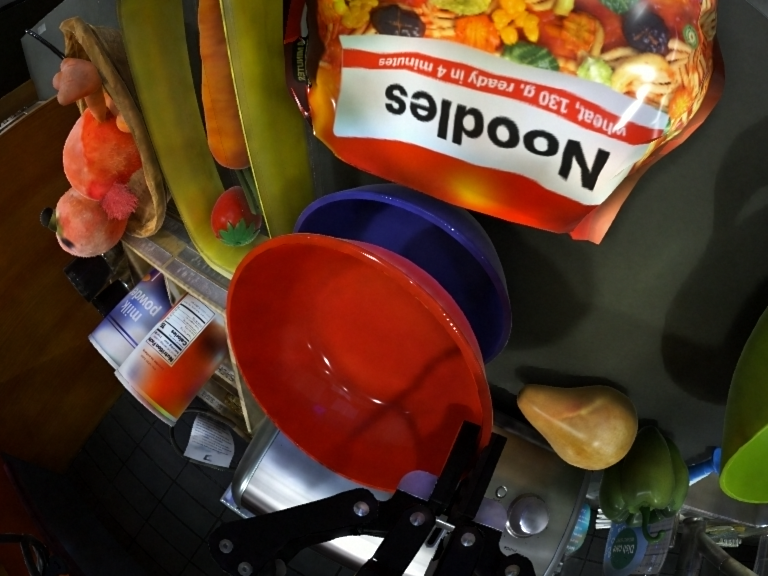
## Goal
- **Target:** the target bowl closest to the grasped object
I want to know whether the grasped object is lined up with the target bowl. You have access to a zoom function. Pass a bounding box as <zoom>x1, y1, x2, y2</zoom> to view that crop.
<zoom>210, 70, 570, 430</zoom>
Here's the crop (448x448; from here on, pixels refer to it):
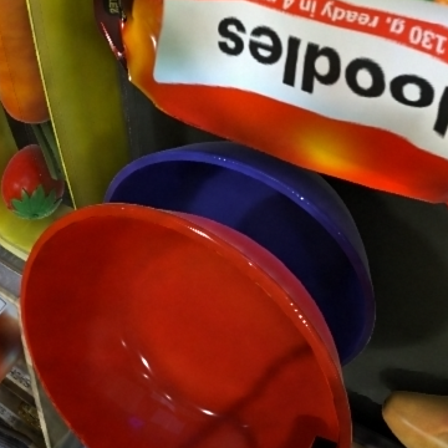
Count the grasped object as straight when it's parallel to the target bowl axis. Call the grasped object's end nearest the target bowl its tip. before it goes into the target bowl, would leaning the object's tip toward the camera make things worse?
no
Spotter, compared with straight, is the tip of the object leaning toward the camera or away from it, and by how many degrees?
Away from the camera, 19.7°
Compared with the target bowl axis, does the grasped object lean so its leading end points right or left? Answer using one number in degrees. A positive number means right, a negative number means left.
8.5
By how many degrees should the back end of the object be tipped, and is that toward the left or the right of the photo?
8.5°, toward the right.
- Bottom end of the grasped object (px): (213, 335)
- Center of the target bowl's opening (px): (223, 287)
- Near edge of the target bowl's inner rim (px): (279, 190)
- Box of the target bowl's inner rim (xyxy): [107, 160, 365, 374]
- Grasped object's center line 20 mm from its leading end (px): (190, 360)
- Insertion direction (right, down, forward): [0.46, -0.67, 0.58]
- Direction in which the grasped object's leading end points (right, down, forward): [0.46, -0.37, 0.80]
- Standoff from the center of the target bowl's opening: 23 mm
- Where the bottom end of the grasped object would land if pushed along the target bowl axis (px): (236, 298)
